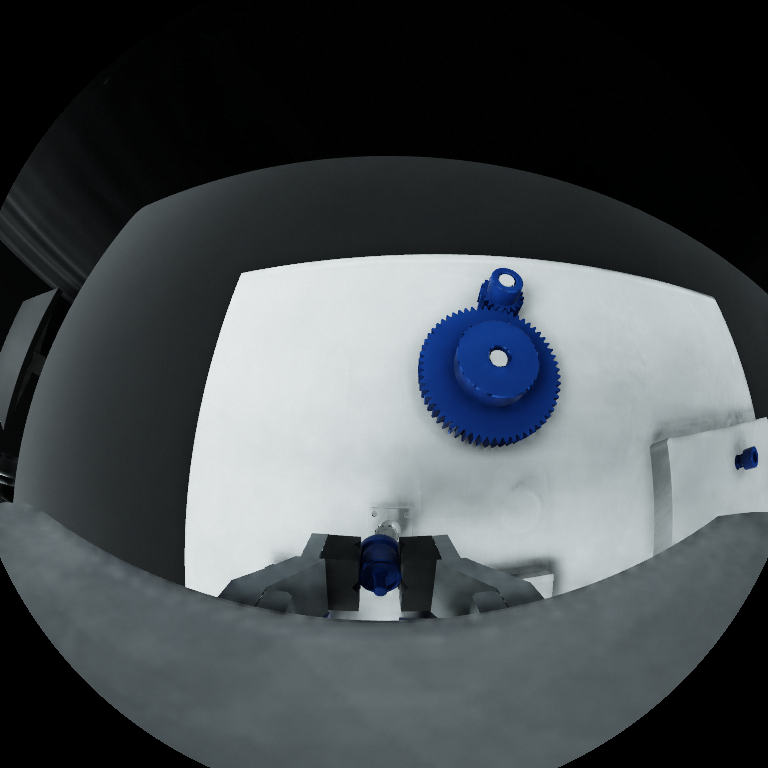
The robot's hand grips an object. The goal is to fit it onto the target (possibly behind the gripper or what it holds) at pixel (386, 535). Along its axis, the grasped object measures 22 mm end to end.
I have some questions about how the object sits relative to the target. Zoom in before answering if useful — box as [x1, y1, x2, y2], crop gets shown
[320, 490, 430, 600]
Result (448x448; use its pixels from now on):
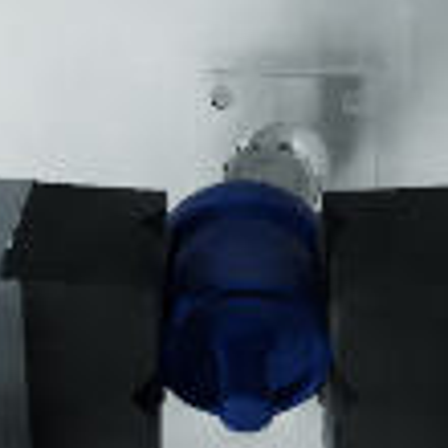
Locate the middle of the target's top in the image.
(270, 184)
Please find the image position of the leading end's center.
(242, 250)
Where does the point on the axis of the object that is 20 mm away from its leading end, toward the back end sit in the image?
(245, 402)
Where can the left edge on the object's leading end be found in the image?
(155, 252)
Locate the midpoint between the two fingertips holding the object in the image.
(242, 259)
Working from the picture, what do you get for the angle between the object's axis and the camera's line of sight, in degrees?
31°
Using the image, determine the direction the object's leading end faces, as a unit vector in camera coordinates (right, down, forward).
[-0.02, 0.03, 1.00]
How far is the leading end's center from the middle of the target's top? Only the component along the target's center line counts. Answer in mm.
Unclear from nearly end-on: roughly 3 to 14 mm. A side view would help.
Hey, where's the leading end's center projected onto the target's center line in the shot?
(264, 192)
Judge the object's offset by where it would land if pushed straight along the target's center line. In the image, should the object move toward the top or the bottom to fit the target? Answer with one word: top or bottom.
top
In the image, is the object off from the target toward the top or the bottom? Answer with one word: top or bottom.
bottom
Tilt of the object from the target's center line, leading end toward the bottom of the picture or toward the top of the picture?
up
